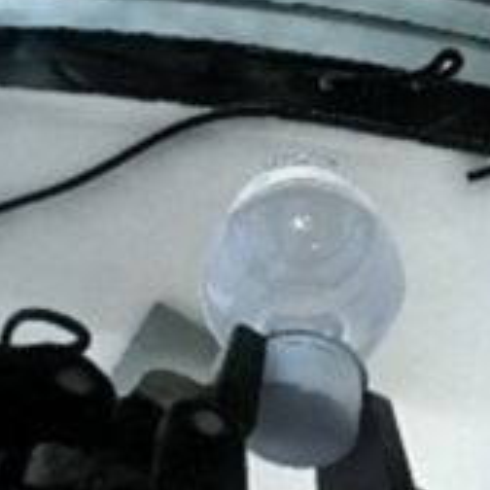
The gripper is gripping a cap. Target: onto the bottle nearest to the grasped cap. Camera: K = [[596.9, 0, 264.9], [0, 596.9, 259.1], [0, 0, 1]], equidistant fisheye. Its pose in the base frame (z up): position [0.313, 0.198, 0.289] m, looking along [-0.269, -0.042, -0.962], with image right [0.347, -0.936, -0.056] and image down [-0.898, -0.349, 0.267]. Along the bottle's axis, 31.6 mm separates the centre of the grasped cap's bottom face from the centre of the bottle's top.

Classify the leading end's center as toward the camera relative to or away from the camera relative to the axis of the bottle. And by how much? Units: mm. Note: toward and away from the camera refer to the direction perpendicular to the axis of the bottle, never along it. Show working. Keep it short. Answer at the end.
Leading end at (304, 374), bottle at (302, 327)
Gap along the axis ≈ 31.6 mm
Pushed straight on, it lands at (304, 321)
Its miss has a component of 5.7 px toward the camera
Scale that way ≈ 3.5 px/mm
Offset = 5.7 / 3.5 = 1.6 mm
So: Toward, 1.6 mm
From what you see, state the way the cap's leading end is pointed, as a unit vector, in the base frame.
[0.31, -0.05, -0.95]
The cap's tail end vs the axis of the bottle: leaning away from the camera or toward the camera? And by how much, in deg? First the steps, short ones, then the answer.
Leading end at (304, 374)
10 mm back along its center line: (297, 407)
If it were straight, that would be at (304, 397)
The difference has a component of 11.7 px away from the camera
At about 4.3 px/mm, that's 11.7 / 4.3 = 2.7 mm
Its tail end leans asin(2.7 / 10) = 16° that way, so its leading end points toward the camera
So: Away, 16°
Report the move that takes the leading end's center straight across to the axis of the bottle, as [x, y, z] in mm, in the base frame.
[-1.6, -0.3, 0.0]
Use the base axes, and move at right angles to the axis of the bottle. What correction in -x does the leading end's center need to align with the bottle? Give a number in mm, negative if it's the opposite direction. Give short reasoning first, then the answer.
Move right ≈ -0.3 mm, along [0.38, -0.93, 0.00]
Move away from the camera ≈ 1.6 mm, along [-0.93, -0.38, 0.00]
x: -0.3 × 0.38 + 1.6 × -0.93 = -1.6 mm
So: 1.6
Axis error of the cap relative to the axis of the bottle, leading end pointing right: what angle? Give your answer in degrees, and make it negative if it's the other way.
9
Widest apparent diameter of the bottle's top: 89 px
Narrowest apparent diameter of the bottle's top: 82 px
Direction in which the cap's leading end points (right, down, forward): [0.20, -0.52, 0.83]
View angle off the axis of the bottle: 22°
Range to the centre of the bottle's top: 15.9 cm
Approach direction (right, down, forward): [0.06, -0.27, 0.96]
